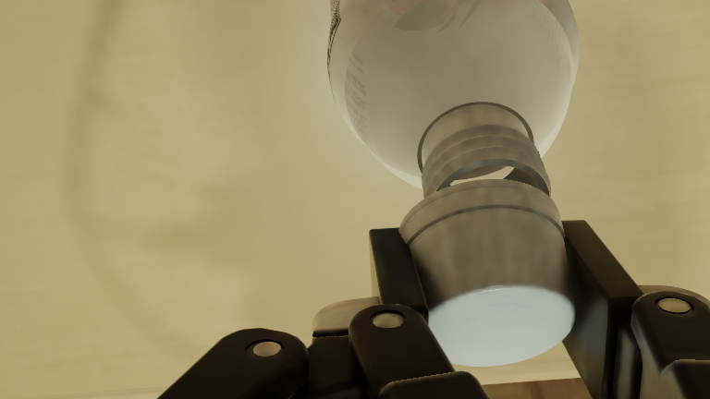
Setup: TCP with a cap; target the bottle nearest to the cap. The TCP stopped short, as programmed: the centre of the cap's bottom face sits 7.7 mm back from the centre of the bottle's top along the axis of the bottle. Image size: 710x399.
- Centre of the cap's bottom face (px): (478, 230)
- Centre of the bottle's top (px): (490, 207)
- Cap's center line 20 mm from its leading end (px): (493, 315)
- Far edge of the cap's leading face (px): (490, 273)
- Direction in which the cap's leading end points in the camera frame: [-0.05, -0.77, 0.63]
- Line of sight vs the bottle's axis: 39°
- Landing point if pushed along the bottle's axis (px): (472, 207)
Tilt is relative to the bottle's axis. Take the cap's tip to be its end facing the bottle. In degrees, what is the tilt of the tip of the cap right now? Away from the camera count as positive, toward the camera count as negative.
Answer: -13°
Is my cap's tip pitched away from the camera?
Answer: No.
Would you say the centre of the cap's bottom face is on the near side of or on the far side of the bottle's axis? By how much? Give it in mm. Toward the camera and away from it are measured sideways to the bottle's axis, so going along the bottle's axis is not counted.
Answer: Near side, 1.2 mm
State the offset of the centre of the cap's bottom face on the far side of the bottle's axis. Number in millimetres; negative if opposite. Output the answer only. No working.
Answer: -1.2
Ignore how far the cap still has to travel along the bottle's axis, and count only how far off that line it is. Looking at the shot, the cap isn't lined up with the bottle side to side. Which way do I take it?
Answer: Right
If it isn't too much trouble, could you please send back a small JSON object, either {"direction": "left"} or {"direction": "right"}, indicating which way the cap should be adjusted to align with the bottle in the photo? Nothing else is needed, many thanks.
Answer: {"direction": "right"}
